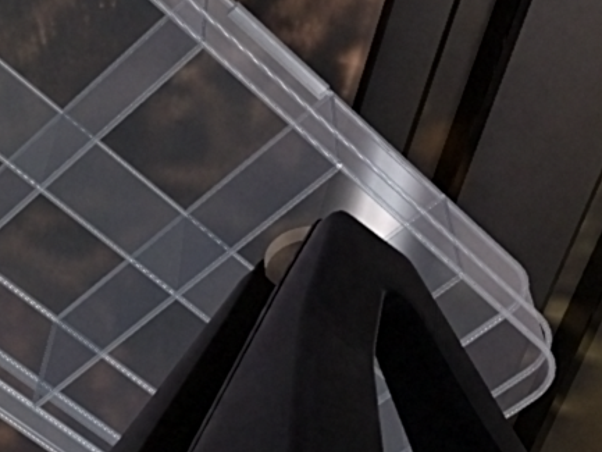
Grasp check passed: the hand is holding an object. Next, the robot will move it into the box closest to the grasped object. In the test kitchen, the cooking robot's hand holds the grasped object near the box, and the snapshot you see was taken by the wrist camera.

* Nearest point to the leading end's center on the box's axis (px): (187, 185)
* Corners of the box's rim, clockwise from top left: (44, 188), (202, 48), (334, 165), (175, 291)
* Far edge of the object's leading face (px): (306, 283)
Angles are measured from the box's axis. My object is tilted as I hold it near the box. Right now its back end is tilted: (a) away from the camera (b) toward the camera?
a
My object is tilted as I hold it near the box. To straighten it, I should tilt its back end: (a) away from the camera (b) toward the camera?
b
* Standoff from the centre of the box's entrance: 2 mm
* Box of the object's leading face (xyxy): [264, 220, 353, 283]
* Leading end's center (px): (308, 252)
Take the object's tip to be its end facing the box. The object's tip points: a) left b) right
a
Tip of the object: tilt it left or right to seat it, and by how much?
Right by 3.0°
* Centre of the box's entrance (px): (188, 177)
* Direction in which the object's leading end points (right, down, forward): [-0.04, -0.63, 0.78]
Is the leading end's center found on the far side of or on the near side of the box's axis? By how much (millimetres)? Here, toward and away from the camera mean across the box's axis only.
Far side, 10 mm
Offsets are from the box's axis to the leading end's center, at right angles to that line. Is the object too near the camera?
No
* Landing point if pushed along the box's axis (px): (308, 243)
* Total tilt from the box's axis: 8.5 degrees
